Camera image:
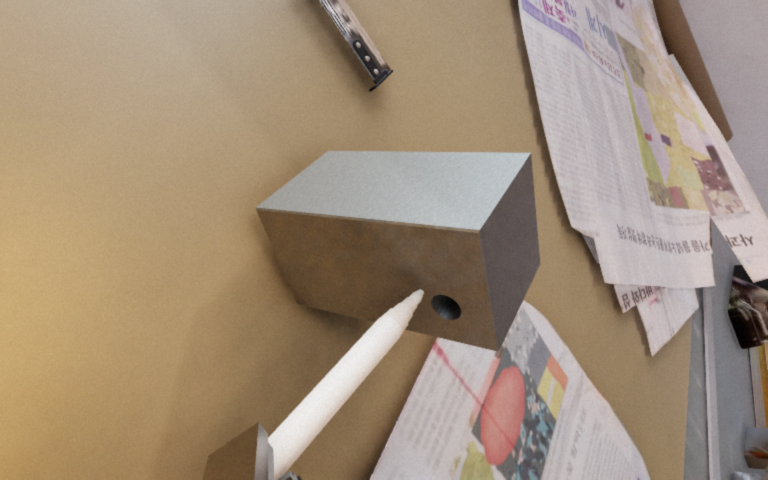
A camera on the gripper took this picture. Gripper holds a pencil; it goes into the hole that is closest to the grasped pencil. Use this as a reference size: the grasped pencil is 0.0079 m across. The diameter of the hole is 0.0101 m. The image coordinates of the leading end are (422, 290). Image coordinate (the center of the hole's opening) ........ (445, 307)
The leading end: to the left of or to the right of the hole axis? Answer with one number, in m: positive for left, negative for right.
0.009

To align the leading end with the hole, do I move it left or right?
right

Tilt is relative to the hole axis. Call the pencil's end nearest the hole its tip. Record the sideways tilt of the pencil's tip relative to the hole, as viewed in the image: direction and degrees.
Right, 5°

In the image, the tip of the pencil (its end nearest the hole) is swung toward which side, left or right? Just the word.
right

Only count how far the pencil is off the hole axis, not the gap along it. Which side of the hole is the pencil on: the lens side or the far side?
the lens side

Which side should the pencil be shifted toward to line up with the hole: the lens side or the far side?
the far side

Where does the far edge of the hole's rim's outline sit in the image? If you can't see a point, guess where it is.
(440, 315)

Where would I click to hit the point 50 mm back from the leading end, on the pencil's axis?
(313, 413)

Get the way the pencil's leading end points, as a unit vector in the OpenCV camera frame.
[0.57, -0.52, 0.63]

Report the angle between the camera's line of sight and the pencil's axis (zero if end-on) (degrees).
52°

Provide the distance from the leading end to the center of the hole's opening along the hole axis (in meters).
0.002 m

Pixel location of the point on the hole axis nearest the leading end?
(443, 311)

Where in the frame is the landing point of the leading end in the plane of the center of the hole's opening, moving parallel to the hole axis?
(425, 286)
